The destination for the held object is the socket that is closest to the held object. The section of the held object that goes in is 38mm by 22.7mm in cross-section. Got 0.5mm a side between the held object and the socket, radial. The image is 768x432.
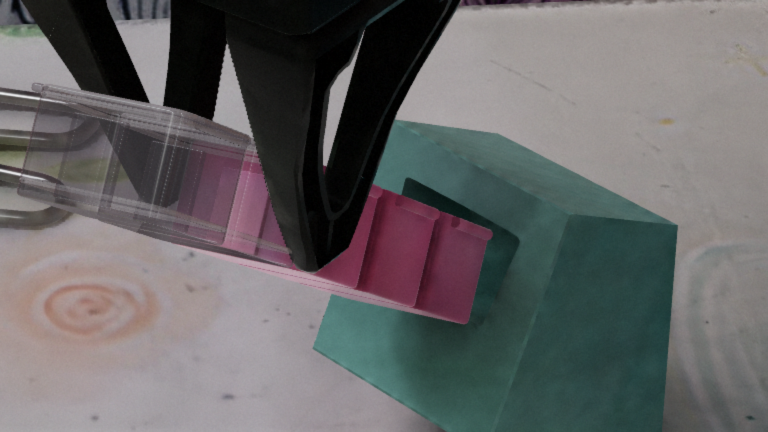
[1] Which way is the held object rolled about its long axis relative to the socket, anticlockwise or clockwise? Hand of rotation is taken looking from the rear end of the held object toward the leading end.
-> anticlockwise
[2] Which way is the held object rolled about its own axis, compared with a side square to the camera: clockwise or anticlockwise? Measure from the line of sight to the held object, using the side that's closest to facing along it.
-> anticlockwise
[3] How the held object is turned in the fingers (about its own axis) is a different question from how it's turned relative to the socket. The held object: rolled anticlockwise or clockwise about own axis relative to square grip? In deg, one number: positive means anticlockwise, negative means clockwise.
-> 9
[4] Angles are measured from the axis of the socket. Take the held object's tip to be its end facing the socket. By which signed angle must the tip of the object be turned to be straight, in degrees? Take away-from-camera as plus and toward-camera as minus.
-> -15°
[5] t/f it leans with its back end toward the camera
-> true
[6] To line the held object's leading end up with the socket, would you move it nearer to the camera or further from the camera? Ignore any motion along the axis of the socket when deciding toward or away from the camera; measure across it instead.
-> further
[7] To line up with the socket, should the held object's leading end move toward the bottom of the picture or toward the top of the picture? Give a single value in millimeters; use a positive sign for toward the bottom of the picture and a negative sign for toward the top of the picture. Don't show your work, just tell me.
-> -3.5
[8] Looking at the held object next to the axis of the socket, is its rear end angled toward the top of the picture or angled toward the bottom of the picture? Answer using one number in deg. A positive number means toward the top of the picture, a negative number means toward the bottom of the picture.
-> 7
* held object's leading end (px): (419, 264)
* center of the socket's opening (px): (446, 252)
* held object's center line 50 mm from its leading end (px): (322, 230)
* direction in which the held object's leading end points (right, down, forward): [0.43, 0.16, 0.89]
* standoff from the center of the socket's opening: 11.6 mm
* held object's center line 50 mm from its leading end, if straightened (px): (270, 253)
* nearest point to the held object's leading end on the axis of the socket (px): (414, 249)
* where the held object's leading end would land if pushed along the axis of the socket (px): (451, 267)
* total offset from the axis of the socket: 4.0 mm
